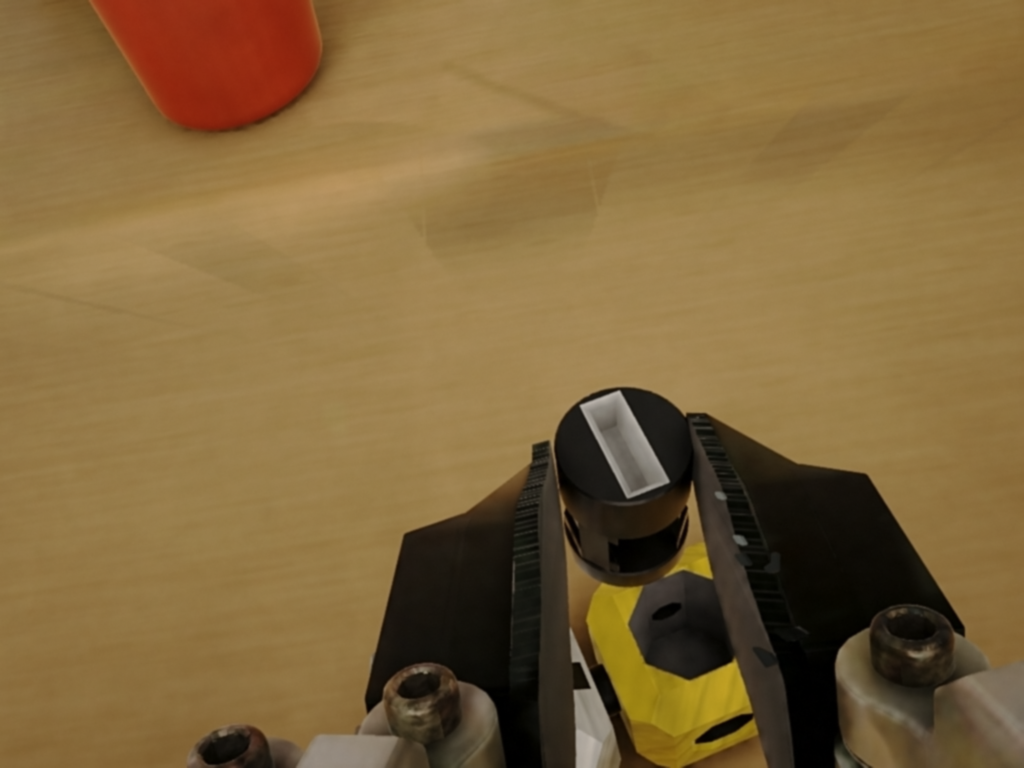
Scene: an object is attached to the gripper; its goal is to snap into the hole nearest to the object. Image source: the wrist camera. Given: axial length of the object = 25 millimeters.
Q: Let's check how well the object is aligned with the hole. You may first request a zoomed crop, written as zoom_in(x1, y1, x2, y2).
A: zoom_in(430, 338, 860, 768)
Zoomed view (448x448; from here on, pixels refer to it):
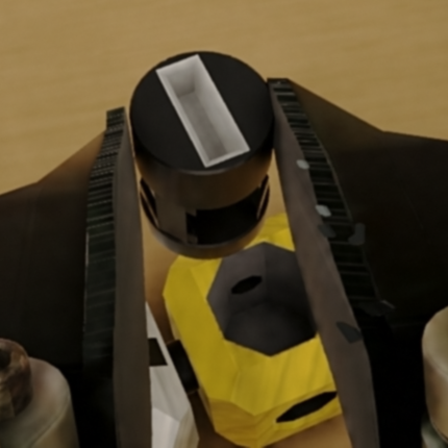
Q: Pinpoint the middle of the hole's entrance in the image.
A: (267, 295)
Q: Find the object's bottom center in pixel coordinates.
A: (204, 207)
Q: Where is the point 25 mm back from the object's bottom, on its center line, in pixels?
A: (201, 110)
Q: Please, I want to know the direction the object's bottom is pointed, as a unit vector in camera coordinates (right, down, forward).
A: [0.10, 0.57, 0.81]
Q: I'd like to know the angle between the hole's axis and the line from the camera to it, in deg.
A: 22 deg
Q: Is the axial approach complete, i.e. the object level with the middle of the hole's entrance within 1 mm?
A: No
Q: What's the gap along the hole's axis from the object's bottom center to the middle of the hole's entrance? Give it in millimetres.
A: 30.4 mm
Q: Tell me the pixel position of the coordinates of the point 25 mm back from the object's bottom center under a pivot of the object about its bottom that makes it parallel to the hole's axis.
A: (190, 110)
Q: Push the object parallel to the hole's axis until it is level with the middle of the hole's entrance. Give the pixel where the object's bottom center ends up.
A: (217, 295)
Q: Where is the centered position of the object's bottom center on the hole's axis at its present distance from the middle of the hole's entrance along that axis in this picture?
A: (262, 207)
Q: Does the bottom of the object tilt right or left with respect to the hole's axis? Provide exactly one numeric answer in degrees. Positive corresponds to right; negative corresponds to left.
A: -3
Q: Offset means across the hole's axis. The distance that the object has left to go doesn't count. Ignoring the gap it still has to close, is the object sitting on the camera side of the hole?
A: No
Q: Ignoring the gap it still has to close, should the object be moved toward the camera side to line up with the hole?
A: Yes
